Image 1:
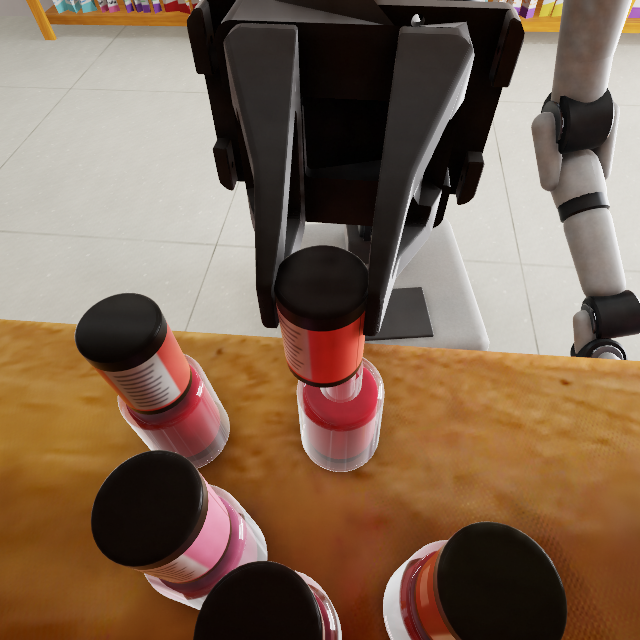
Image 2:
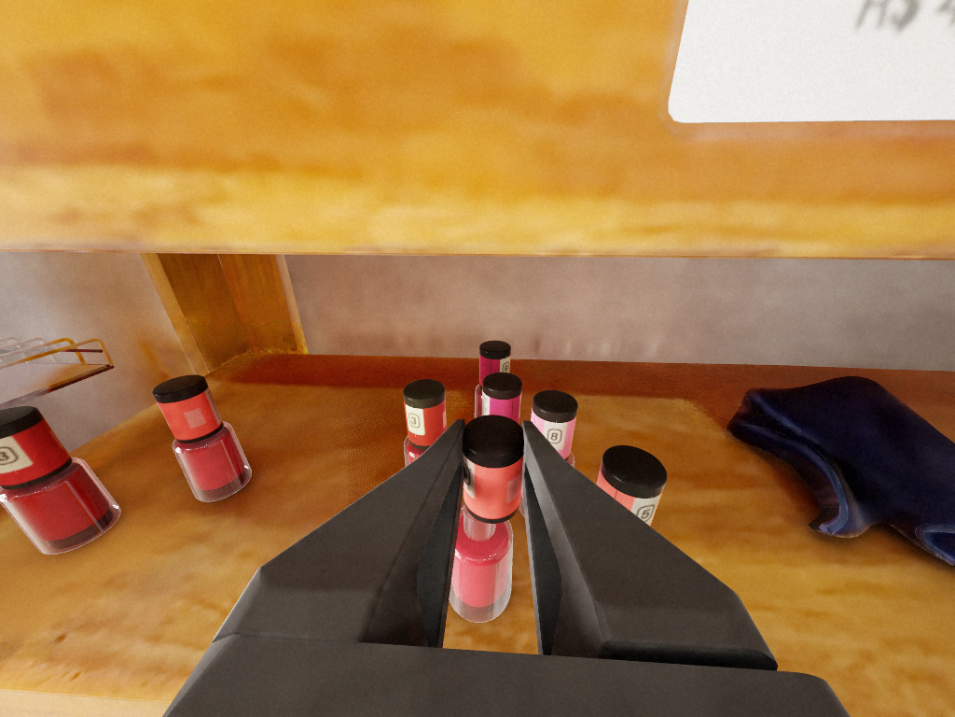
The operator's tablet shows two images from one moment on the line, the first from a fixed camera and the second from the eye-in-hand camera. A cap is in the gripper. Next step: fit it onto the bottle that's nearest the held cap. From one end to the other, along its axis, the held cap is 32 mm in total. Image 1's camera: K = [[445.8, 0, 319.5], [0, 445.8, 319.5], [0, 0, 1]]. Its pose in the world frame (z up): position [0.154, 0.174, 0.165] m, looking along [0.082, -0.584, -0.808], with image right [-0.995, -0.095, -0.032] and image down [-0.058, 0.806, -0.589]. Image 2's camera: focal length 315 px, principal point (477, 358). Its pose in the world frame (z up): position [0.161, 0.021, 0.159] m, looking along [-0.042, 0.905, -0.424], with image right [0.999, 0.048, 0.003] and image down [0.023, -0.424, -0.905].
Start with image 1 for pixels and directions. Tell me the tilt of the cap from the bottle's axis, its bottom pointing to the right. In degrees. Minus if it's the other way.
0

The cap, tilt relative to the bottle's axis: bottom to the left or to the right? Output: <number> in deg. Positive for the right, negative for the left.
0

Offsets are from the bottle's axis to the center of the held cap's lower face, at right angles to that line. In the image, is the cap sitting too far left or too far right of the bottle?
Left

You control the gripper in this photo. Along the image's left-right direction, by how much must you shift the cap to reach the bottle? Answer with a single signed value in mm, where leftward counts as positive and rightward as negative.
-4.6 mm

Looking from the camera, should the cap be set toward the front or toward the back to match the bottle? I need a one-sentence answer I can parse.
It should be set toward the front.
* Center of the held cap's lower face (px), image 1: (324, 353)
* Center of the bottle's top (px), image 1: (340, 364)
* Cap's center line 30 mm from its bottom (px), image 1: (321, 282)
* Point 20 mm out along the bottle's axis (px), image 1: (341, 324)
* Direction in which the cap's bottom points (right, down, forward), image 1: [0.02, 0.60, 0.80]
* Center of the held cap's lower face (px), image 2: (491, 498)
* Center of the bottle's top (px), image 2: (479, 506)
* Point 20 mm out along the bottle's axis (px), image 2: (479, 468)
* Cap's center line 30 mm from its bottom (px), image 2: (493, 436)
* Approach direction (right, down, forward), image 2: [0.00, 0.91, 0.42]
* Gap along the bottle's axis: 5.1 mm
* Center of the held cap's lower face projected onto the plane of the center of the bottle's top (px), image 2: (491, 507)
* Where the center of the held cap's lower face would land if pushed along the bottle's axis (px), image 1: (324, 362)
